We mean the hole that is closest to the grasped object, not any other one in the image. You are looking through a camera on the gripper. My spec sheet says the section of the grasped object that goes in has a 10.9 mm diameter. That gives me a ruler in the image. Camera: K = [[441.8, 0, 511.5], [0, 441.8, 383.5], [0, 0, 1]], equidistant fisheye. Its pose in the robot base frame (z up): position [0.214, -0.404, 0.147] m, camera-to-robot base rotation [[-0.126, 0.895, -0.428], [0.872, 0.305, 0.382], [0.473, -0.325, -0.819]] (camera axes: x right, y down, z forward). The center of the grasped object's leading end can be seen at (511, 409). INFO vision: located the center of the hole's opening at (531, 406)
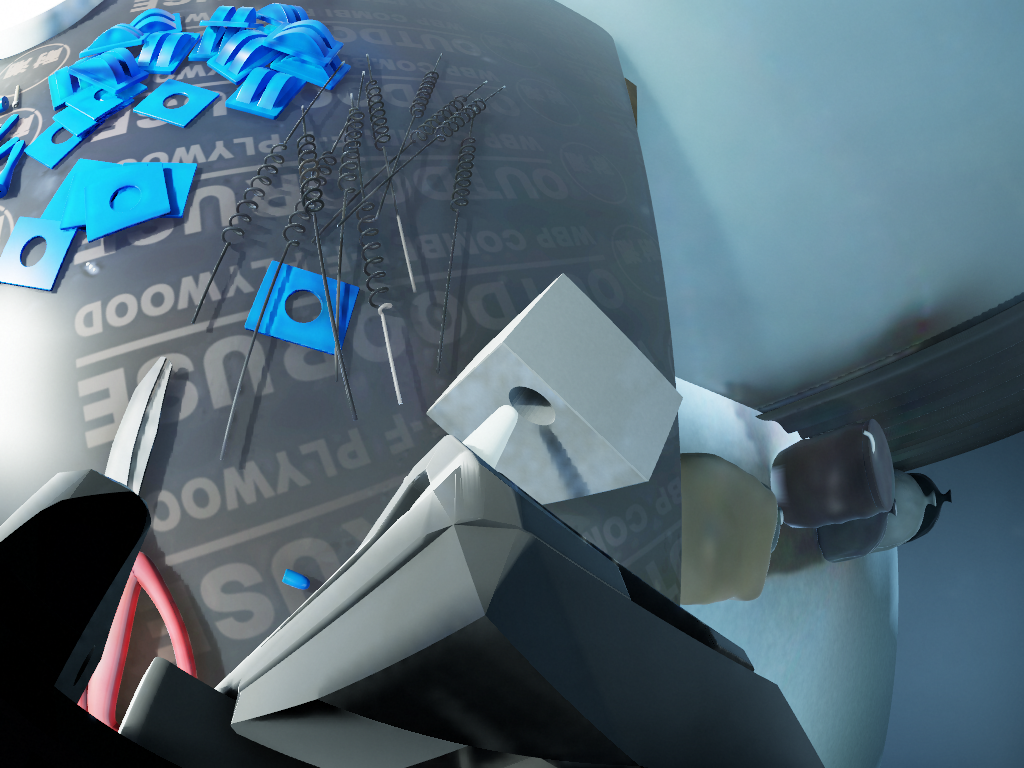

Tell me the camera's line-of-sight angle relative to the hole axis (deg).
57

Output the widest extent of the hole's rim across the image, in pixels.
53

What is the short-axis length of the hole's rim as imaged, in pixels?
29

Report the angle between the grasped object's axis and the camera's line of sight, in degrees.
59

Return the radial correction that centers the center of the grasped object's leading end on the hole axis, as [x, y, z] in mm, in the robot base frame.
[2.3, 4.5, -2.9]

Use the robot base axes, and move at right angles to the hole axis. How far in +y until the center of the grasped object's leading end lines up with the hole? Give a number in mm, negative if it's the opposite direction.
4.5

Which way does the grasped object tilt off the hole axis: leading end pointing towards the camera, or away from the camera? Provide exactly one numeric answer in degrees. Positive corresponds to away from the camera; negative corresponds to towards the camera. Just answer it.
0

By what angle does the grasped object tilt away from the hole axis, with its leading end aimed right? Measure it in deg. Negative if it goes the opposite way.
-1

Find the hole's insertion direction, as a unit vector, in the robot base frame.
[-0.89, 0.46, 0.00]

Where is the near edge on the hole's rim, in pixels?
(540, 394)

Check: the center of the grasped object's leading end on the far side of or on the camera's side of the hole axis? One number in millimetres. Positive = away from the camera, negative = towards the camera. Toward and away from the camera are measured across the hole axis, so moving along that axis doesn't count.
-4.0

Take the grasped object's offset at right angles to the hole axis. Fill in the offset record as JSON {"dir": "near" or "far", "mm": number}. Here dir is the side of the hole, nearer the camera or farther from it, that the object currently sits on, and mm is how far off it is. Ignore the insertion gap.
{"dir": "near", "mm": 4.0}

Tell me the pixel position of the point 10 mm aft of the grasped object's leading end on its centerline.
(493, 434)
